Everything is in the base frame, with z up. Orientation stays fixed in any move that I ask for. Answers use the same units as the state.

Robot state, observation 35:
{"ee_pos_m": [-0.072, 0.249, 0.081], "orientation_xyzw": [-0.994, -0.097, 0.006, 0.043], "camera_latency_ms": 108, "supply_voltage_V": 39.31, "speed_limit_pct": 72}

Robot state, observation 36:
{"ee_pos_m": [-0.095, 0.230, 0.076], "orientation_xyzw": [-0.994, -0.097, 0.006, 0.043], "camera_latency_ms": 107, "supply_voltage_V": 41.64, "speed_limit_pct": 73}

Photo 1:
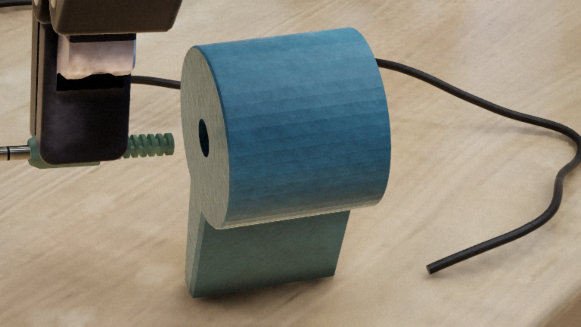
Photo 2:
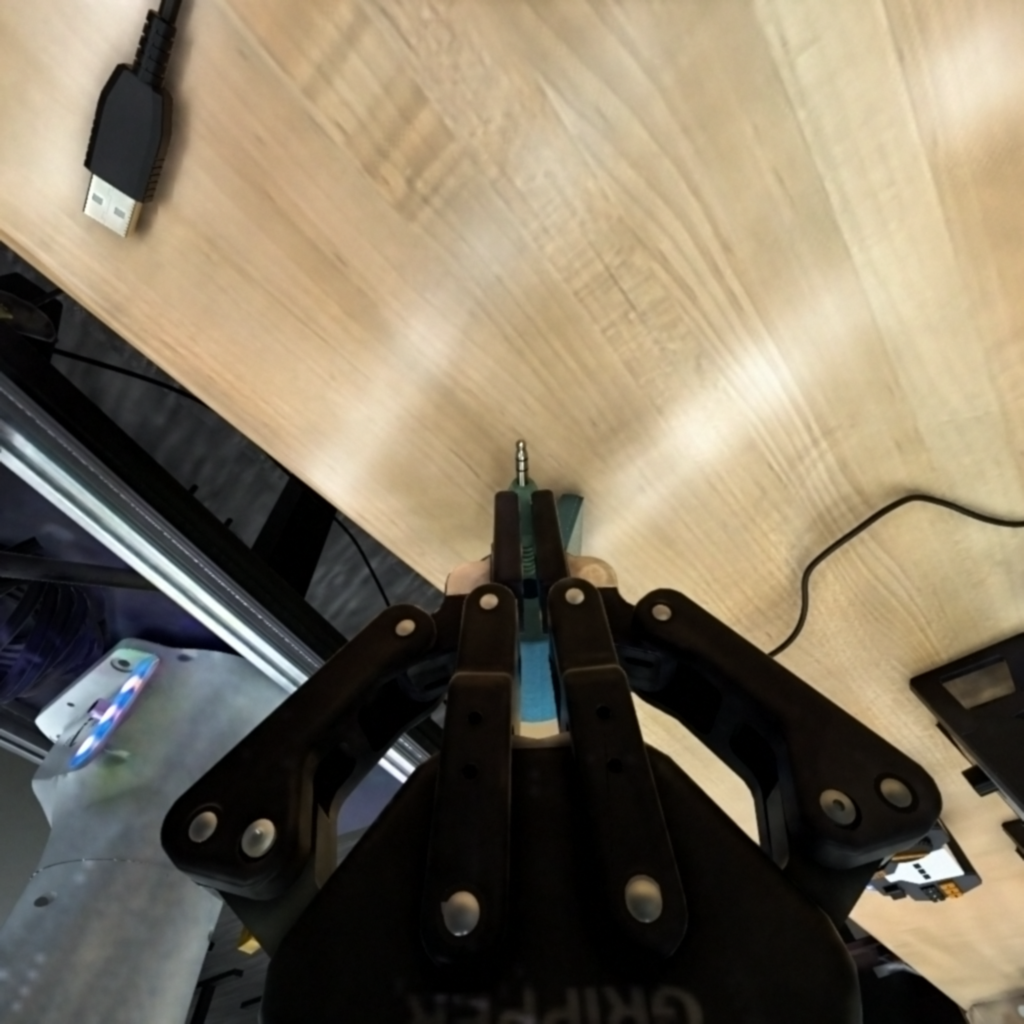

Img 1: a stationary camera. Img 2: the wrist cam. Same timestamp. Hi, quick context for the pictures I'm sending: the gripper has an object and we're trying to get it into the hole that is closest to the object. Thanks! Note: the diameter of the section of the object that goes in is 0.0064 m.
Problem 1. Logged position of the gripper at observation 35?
[-0.072, 0.249, 0.081]
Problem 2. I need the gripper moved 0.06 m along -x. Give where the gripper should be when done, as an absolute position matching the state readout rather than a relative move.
[-0.155, 0.230, 0.076]
